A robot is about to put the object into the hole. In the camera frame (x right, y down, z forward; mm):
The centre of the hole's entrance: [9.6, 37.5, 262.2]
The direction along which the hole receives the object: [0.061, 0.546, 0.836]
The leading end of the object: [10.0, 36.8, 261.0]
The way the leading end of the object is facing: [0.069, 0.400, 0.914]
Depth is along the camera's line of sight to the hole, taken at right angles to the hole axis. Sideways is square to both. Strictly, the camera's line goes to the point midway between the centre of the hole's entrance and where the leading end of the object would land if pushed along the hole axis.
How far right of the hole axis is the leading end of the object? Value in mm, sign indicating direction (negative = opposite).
0.5

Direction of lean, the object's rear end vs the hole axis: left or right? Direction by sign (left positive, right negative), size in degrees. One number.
1

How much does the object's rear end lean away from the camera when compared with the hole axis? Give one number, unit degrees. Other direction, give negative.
-9
